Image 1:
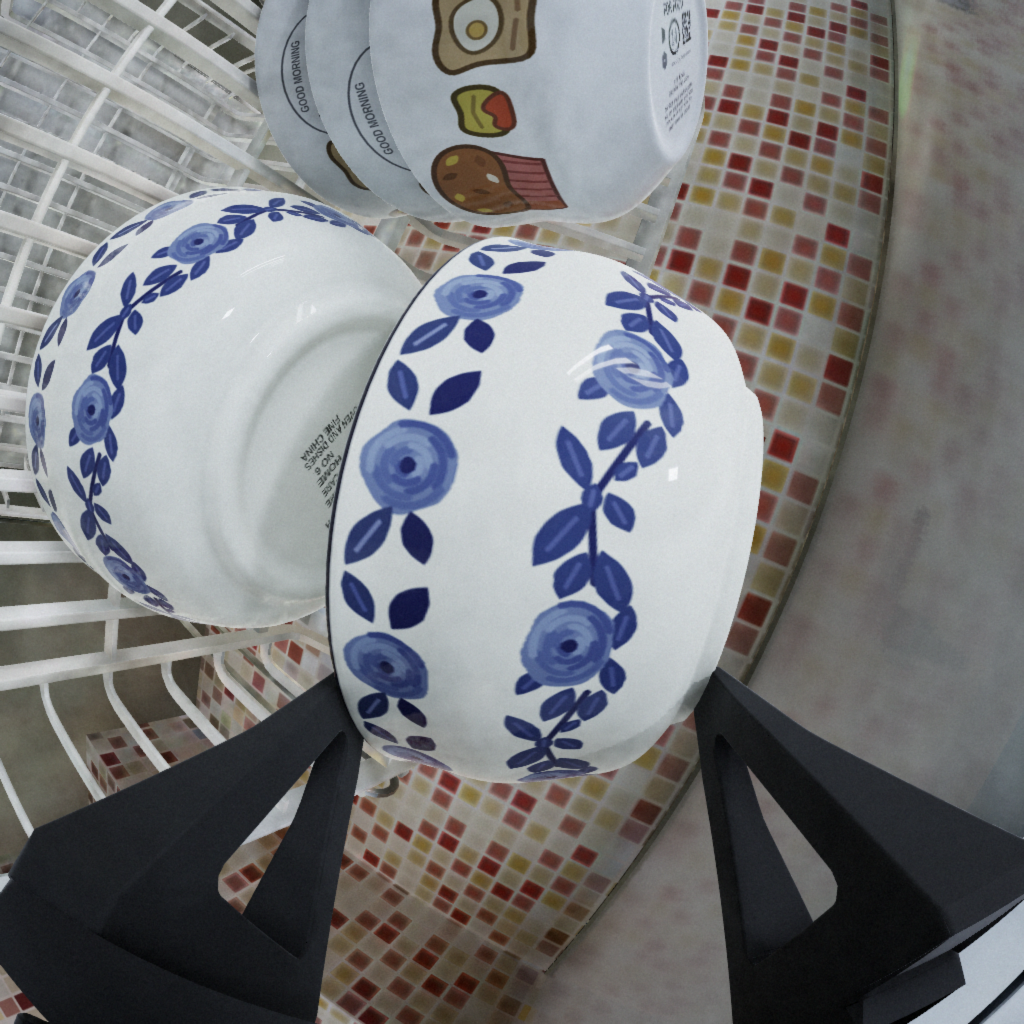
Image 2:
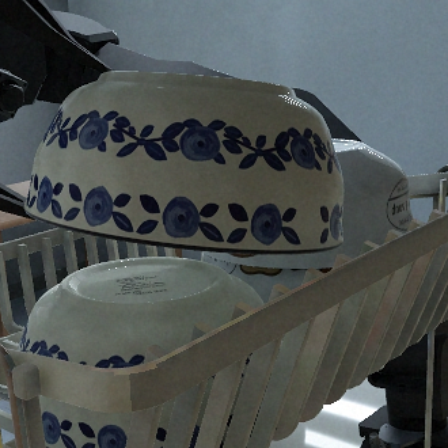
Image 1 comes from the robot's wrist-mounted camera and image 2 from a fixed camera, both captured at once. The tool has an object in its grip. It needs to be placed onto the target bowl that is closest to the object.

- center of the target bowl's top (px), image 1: [354, 458]
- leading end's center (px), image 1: [491, 507]
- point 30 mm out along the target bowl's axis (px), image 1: [438, 495]
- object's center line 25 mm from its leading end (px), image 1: [572, 525]
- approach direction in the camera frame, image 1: [-0.86, -0.36, 0.36]
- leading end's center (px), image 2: [179, 223]
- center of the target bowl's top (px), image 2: [143, 278]
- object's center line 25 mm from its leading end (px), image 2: [185, 172]
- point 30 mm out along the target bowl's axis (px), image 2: [139, 223]
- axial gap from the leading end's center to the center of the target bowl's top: 33.0 mm
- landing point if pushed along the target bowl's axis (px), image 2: [182, 286]
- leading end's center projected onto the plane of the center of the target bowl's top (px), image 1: [406, 471]

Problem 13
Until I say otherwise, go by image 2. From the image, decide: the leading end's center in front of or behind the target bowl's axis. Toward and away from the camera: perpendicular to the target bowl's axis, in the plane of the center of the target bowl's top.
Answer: in front

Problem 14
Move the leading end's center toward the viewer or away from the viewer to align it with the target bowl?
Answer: away

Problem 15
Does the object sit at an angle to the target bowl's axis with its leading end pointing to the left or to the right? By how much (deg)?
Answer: 9 degrees left

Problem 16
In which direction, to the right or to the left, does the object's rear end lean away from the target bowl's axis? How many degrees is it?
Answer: 9 degrees right
